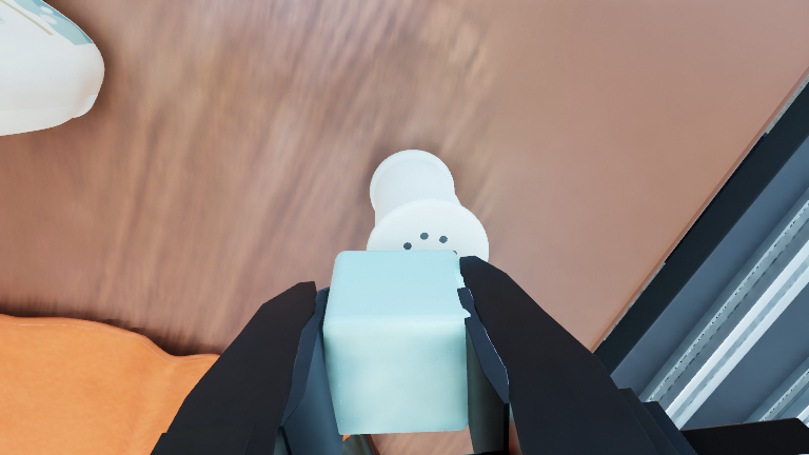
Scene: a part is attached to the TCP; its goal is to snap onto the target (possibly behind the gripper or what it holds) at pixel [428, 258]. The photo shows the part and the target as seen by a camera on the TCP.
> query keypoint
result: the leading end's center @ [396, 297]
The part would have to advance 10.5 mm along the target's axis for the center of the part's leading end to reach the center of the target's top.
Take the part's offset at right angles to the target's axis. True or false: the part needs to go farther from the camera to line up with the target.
False
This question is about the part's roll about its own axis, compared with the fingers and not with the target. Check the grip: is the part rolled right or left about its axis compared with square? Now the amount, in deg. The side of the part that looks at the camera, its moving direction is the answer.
right, 6°
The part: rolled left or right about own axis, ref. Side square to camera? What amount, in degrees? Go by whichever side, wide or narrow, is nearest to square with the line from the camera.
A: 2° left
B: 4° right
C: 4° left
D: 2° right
B
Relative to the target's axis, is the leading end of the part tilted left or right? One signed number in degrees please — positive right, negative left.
1
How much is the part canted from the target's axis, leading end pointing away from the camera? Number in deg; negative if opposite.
-1
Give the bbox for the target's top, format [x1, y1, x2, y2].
[366, 200, 489, 309]
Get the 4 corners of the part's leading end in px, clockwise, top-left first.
[336, 247], [457, 246], [449, 341], [341, 343]
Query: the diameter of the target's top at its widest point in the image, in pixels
125 px
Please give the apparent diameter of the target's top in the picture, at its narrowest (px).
109 px
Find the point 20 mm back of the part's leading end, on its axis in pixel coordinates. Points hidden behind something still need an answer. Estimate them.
[400, 363]
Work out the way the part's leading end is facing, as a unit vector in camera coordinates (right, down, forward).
[-0.06, -0.43, 0.90]
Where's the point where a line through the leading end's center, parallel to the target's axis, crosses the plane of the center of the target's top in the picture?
[394, 272]
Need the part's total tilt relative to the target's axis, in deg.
1°
